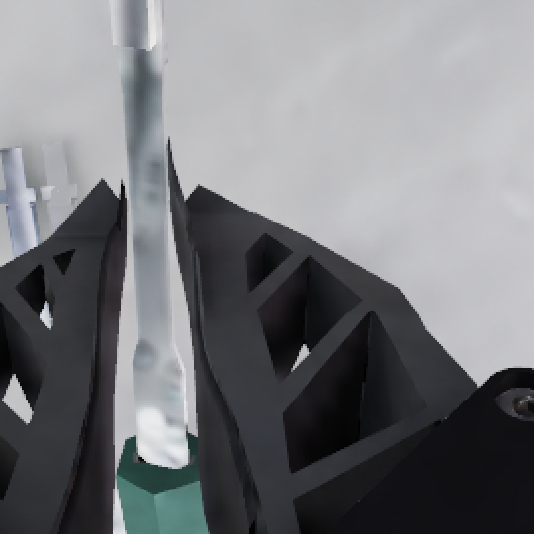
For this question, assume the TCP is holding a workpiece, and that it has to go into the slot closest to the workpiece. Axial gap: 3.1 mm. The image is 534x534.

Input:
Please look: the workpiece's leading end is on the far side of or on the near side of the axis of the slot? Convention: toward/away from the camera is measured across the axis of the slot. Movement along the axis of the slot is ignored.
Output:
near side
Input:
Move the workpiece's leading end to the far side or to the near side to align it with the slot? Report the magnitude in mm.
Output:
far side, 4.4 mm
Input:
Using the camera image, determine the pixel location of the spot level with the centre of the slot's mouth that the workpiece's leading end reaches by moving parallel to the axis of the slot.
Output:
(165,478)
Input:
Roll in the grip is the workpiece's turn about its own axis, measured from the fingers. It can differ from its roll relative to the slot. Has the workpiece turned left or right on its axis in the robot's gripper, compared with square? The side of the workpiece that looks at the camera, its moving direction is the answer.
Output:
left
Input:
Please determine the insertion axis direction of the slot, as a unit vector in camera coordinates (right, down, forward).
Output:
[0.03, 0.68, 0.73]
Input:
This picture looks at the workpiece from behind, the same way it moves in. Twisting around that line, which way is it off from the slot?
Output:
Clockwise.
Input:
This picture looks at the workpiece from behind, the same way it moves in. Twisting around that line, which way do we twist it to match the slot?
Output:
Counterclockwise.
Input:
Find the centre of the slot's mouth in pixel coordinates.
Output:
(163,458)
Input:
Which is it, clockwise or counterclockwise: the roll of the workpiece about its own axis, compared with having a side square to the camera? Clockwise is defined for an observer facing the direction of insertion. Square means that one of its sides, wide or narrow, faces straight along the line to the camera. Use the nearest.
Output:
clockwise
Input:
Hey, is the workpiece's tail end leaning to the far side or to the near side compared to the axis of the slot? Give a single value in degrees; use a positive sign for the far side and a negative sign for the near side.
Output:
1
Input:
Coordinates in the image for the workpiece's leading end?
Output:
(163,464)
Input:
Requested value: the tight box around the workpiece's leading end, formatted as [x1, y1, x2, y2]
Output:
[139, 456, 188, 471]
